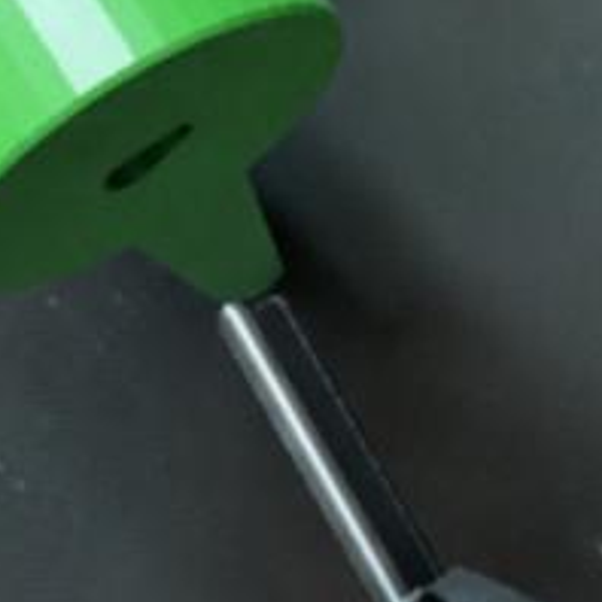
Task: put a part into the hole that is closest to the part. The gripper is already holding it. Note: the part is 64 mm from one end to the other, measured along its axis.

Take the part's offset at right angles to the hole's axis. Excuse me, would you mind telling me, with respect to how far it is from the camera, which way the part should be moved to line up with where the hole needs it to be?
Farther from the camera
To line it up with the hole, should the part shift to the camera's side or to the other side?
the other side
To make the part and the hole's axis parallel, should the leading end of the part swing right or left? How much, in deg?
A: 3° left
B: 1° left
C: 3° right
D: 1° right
A
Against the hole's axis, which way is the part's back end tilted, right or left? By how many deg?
3° left
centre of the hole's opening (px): (149, 159)
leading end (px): (243, 298)
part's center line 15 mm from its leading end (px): (350, 484)
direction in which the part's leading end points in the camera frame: [-0.48, -0.84, 0.24]
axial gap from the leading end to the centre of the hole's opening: 15 mm
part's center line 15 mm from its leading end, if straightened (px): (360, 478)
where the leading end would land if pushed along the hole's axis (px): (131, 123)
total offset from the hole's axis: 9 mm
